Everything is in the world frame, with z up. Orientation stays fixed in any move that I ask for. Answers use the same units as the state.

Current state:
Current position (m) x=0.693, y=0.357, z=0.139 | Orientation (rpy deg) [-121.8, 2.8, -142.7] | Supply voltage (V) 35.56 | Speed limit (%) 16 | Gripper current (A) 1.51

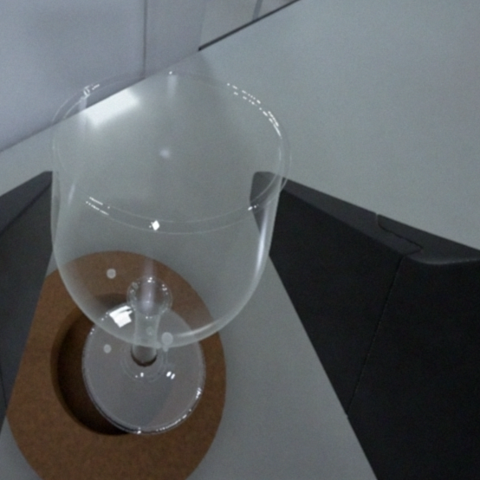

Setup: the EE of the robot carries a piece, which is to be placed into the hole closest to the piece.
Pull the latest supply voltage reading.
35.56 V
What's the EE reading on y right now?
0.357 m
